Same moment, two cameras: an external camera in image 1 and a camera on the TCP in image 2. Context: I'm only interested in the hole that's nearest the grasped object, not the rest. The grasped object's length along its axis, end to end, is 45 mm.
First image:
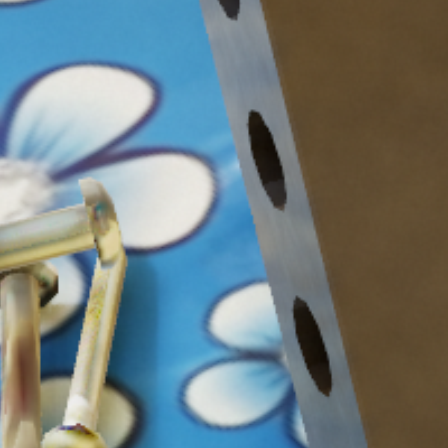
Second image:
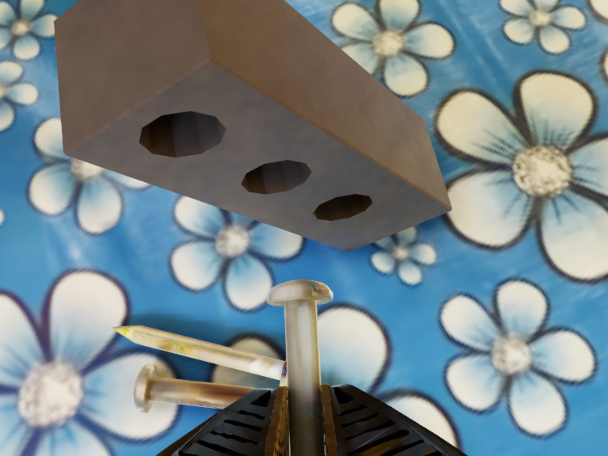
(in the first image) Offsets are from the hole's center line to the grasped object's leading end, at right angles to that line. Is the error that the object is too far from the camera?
Yes
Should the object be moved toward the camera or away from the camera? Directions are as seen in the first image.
toward the camera
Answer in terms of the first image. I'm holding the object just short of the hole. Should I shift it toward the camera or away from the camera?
I should shift it toward the camera.
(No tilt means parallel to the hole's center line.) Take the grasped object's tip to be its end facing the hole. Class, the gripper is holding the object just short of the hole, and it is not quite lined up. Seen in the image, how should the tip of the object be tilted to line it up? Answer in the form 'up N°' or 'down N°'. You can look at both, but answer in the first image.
up 2°
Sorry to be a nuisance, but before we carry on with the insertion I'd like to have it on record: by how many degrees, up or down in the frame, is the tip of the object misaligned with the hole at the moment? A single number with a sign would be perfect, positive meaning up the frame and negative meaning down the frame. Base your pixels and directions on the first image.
-2°
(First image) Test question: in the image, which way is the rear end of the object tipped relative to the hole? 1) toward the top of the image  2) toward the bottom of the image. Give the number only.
1
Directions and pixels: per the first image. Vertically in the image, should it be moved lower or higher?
Higher
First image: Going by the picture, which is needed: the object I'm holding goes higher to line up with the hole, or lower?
higher
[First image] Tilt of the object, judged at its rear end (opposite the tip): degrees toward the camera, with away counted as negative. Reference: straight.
-10°
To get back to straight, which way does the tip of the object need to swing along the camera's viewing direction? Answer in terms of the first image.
Away from the camera
